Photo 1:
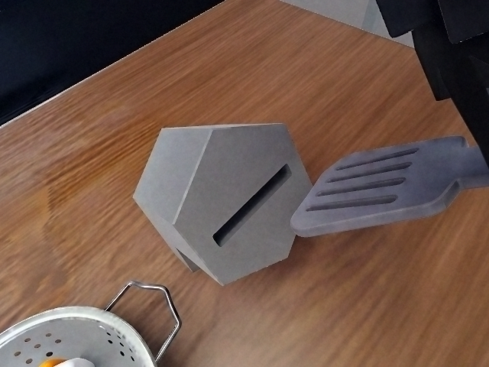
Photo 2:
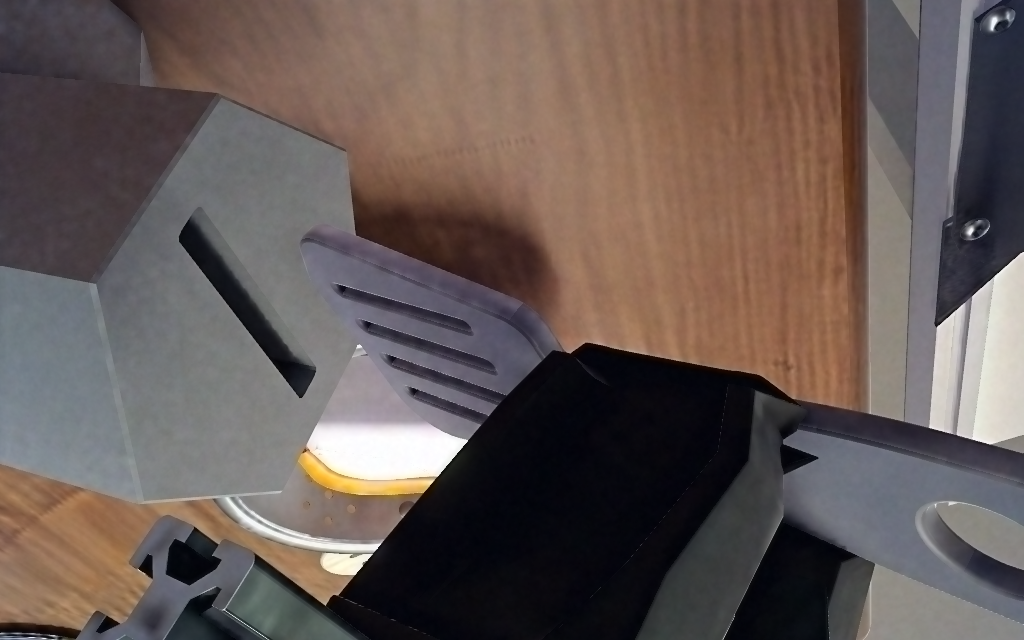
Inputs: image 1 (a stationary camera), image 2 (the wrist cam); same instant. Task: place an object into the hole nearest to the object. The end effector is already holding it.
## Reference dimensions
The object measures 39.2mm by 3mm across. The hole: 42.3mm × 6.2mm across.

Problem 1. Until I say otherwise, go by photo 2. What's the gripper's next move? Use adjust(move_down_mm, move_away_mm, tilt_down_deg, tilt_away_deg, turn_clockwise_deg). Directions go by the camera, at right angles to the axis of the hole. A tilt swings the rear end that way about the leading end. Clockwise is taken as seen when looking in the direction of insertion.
adjust(0.6, 8.5, -5, 17, -4)
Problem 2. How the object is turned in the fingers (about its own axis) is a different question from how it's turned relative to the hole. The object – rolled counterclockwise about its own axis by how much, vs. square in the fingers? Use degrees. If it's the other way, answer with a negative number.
-6
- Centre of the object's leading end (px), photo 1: x=310, y=193
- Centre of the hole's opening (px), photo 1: x=255, y=202
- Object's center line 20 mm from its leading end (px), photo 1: x=369, y=183
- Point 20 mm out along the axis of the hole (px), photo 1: x=293, y=215
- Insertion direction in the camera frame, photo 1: [-0.59, -0.15, 0.79]
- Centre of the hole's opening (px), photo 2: x=254, y=310
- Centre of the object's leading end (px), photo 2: x=353, y=325
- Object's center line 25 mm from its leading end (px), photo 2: x=483, y=367
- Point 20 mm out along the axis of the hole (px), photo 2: x=366, y=332
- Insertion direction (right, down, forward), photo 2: [-0.90, -0.16, 0.41]
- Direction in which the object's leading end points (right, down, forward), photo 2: [-0.72, -0.20, 0.66]
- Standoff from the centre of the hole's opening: 22.8 mm
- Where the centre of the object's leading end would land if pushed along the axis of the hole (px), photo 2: x=219, y=300
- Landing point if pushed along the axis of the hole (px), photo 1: x=264, y=182
